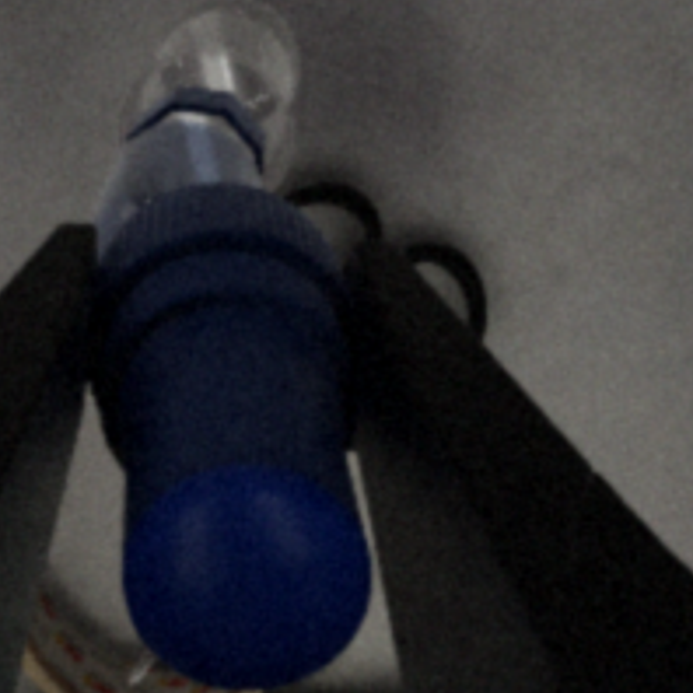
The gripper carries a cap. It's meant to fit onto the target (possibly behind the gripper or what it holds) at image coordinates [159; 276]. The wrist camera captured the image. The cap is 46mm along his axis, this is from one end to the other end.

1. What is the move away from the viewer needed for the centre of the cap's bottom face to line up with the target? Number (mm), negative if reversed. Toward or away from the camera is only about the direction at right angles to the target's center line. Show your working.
Leading end at [218, 300], target at [159, 276]
Gap along the axis ≈ 7.4 mm
Pushed straight on, it lands at [223, 273]
Its miss has a component of 19.4 px toward the viewer
Scale that way ≈ 7.81 px/mm
Offset = 19.4 / 7.81 = 2.5 mm
Answer: 2.5
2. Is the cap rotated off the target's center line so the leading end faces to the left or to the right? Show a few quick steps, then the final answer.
Leading end at [218, 300]
30 mm back along its center line: [234, 461]
If it were straight, that would be at [190, 459]
The difference has a component of 44.0 px to the right
At about 12.12 px/mm, that's 44.0 / 12.12 = 3.6 mm
Its tail end leans asin(3.6 / 30) = 7° that way, so its leading end points to the left
Answer: left
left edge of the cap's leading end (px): [95, 274]
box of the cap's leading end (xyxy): [94, 182, 343, 413]
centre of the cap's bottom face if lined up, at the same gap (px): [150, 303]
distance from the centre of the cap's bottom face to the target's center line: 7.7 mm
